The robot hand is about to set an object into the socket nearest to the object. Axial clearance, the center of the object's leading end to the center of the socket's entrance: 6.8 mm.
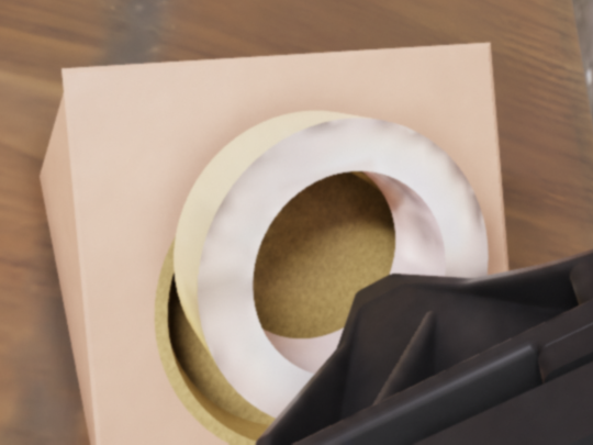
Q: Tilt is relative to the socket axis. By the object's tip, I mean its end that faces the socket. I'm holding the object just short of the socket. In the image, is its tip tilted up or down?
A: Up

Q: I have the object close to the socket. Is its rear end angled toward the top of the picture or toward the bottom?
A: Bottom

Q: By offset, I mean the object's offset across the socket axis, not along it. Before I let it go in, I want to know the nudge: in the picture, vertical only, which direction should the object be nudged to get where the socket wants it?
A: Down

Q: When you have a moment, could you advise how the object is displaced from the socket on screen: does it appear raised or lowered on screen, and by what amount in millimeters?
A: Raised, 15.8 mm

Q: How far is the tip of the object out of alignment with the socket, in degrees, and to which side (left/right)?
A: 7 degrees, left

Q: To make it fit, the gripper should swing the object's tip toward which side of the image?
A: Right

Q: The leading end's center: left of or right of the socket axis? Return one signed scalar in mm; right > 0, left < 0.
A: -1.5

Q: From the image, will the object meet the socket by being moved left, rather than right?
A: No
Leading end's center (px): (313, 248)
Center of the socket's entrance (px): (312, 305)
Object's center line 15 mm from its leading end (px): (335, 262)
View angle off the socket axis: 18°
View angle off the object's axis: 24°
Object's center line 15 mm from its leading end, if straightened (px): (328, 257)
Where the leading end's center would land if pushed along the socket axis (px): (306, 244)
